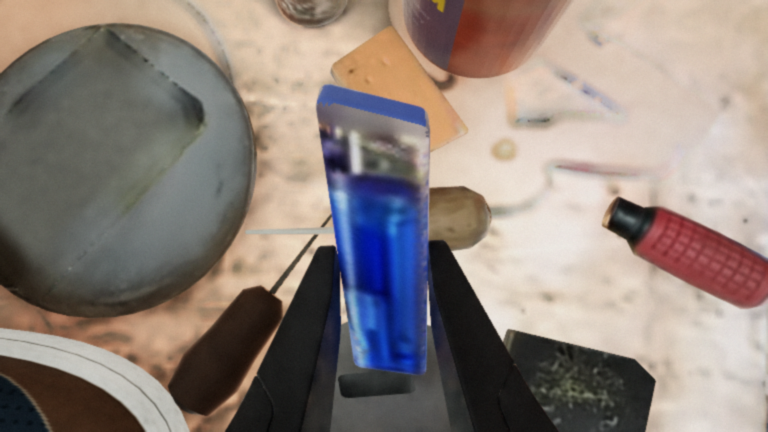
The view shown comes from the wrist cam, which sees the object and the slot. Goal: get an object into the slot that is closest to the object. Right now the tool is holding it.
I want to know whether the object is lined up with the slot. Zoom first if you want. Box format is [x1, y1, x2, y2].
[230, 30, 600, 400]
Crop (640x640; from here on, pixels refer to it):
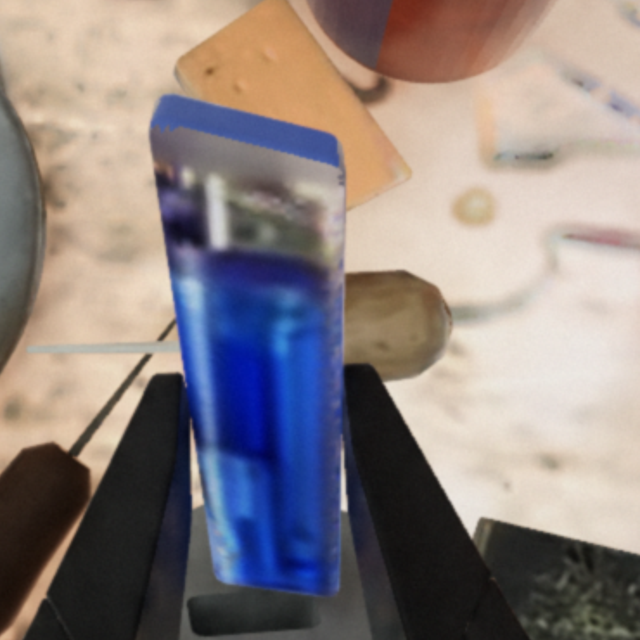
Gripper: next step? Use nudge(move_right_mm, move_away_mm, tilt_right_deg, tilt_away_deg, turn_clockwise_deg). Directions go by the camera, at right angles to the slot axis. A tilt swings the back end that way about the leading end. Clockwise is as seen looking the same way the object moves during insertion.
nudge(-4.5, 0.5, 0, 12, -14)
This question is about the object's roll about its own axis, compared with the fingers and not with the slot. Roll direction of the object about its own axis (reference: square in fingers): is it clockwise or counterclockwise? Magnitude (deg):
clockwise, 12 deg
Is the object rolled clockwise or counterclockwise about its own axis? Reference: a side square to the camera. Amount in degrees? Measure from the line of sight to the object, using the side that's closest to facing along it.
clockwise, 14 deg
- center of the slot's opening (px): [252, 611]
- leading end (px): [276, 572]
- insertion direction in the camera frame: [0.07, 0.89, 0.46]
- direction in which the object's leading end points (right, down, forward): [0.05, 0.78, 0.63]
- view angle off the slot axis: 45 deg
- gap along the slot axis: 8.5 mm
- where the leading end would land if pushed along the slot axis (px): [279, 610]
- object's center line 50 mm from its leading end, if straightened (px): [253, 299]
